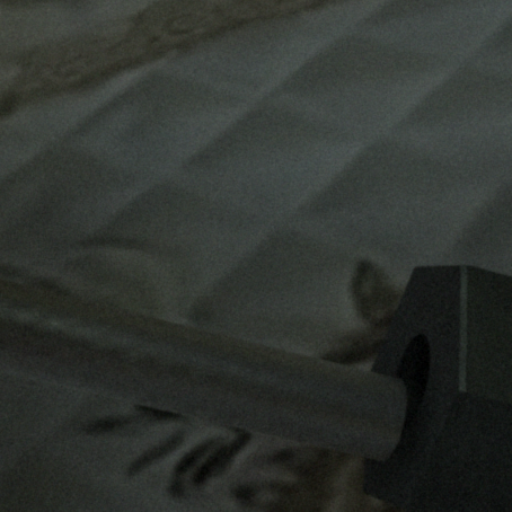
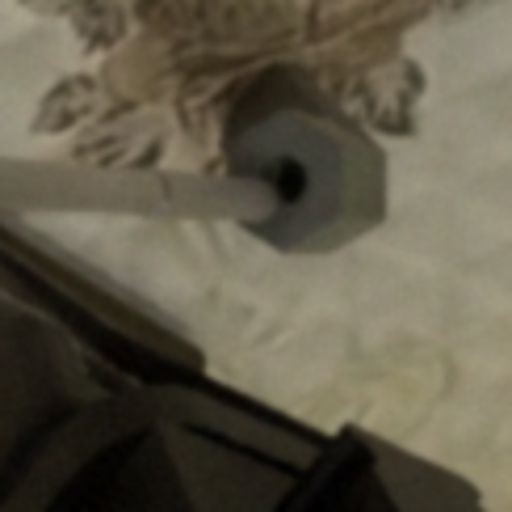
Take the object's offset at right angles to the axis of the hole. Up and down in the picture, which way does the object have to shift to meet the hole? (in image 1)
Up
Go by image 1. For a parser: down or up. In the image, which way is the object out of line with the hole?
down
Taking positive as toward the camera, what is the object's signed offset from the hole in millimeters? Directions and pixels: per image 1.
+4.2 mm
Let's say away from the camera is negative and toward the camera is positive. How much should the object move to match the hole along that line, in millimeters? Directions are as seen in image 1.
-4.2 mm
